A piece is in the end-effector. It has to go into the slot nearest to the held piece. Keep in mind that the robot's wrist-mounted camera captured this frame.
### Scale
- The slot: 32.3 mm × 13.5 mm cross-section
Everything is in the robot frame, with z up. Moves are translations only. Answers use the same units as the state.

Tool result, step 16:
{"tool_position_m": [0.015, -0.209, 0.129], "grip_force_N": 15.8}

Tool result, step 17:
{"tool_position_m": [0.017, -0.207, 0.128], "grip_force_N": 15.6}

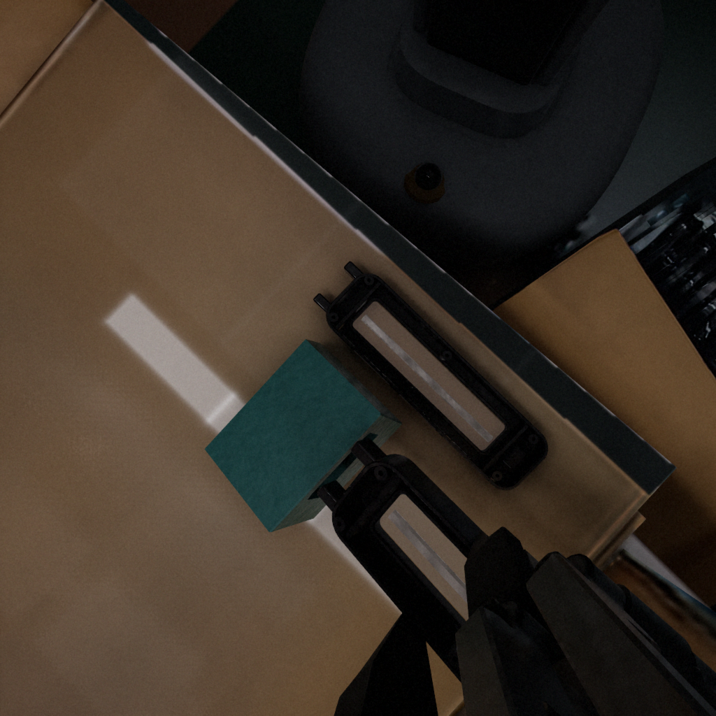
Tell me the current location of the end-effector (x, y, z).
[0.017, -0.207, 0.128]
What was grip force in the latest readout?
15.6 N
